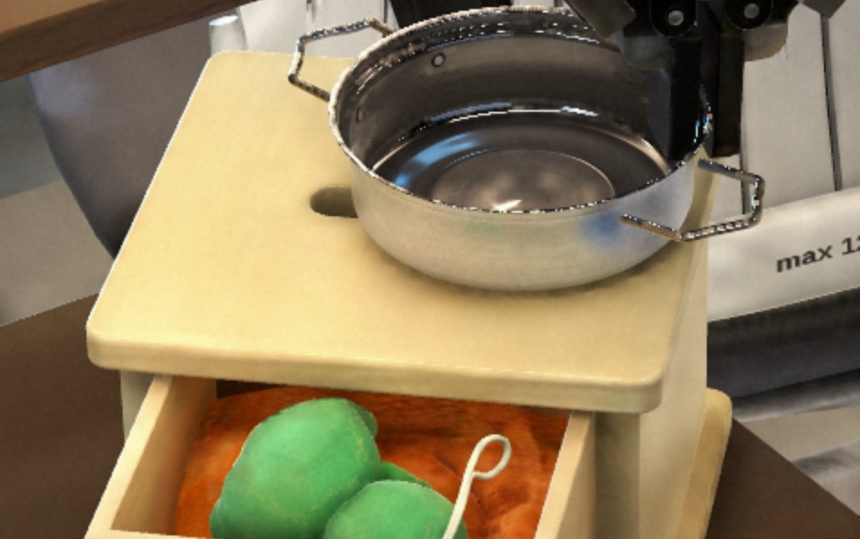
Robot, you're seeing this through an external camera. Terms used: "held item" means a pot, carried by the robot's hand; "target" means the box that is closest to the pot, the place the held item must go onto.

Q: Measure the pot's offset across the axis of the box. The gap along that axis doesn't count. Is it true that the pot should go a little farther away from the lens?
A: Yes
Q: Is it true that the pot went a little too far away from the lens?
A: No
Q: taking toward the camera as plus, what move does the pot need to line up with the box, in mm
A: -5 mm
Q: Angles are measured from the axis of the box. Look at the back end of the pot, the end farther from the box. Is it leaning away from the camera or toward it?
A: Toward it
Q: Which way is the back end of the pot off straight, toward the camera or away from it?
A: Toward the camera, by 2.6°.
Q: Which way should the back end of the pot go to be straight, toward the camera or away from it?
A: Away from the camera, by 2.6°.
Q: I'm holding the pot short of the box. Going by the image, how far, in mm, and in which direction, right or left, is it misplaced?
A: 27 mm, right
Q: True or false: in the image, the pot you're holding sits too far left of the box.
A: False
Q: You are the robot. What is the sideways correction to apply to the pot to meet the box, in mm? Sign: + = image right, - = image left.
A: -27 mm
